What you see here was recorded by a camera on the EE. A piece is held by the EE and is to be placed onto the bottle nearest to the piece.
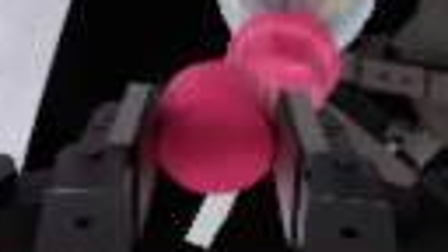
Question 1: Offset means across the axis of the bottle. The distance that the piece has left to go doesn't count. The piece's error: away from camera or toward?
Away from the camera.
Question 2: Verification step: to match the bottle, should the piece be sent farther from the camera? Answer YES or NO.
NO
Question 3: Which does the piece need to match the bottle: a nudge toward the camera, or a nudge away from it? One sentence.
It needs a nudge toward the camera.
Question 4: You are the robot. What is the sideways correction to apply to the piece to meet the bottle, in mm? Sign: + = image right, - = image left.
+14.0 mm
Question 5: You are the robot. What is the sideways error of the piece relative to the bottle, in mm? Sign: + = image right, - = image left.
-14.0 mm
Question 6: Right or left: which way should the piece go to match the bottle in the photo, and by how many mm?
Right, 14.0 mm
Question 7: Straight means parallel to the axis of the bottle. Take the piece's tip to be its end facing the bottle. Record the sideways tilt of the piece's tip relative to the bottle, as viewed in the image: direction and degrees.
Left, 7°
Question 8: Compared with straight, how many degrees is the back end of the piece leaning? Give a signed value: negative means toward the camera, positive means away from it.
-7°
